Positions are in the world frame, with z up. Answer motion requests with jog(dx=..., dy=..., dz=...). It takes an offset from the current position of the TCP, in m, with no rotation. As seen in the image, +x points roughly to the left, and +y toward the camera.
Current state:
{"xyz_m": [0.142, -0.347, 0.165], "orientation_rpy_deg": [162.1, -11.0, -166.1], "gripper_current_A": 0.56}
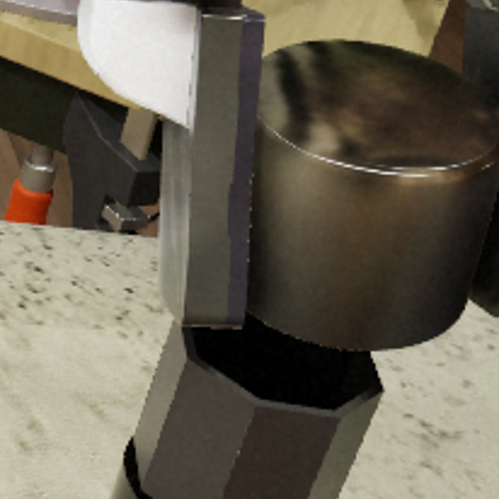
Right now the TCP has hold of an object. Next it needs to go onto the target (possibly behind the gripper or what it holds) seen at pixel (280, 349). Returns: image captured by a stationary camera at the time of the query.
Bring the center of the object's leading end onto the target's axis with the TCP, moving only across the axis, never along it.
jog(dx=0.005, dy=0.005, dz=0.000)

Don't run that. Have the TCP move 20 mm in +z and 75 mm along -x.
jog(dx=-0.075, dy=0.000, dz=0.020)
